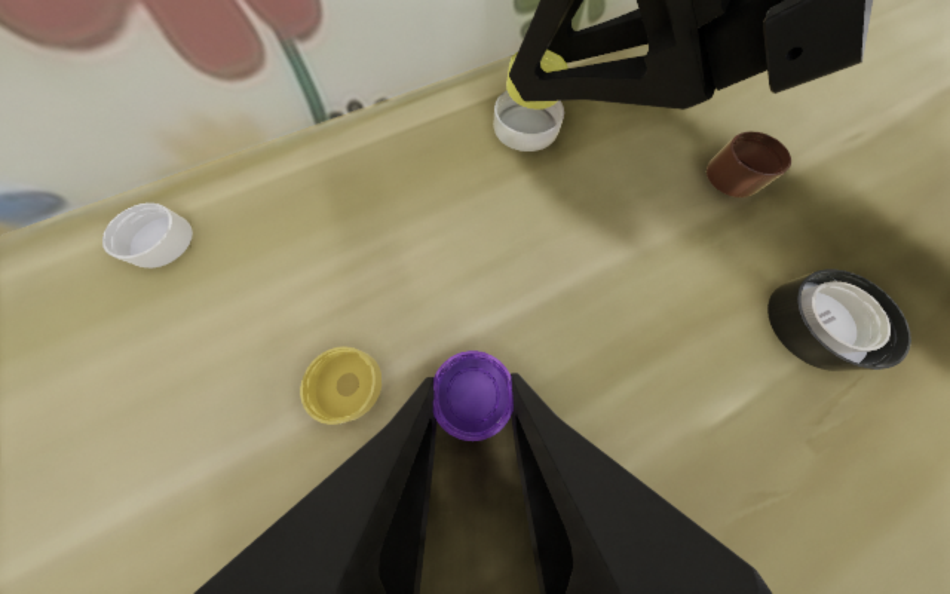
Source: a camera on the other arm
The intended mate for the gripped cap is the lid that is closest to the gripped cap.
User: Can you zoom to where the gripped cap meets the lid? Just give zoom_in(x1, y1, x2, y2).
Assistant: zoom_in(500, 10, 650, 160)
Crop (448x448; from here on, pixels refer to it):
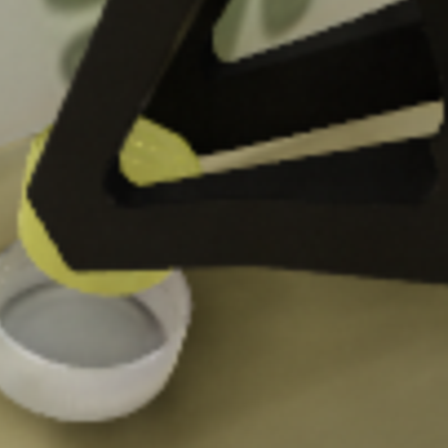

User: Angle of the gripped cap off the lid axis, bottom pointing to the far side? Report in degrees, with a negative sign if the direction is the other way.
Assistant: 1

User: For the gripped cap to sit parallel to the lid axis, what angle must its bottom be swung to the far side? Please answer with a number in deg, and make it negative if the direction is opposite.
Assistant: -1

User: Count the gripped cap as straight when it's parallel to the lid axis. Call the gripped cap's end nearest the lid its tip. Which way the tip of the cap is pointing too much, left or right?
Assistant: It points too much to the left.

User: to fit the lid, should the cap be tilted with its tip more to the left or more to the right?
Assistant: right

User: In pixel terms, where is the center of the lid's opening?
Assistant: (87, 295)

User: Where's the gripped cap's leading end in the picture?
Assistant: (100, 236)

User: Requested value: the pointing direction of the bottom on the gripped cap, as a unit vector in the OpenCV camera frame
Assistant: [-0.06, 0.30, 0.95]

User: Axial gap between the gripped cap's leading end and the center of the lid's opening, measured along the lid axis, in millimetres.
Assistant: 11.0 mm

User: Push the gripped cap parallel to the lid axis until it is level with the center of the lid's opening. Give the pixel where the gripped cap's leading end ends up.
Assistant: (88, 295)
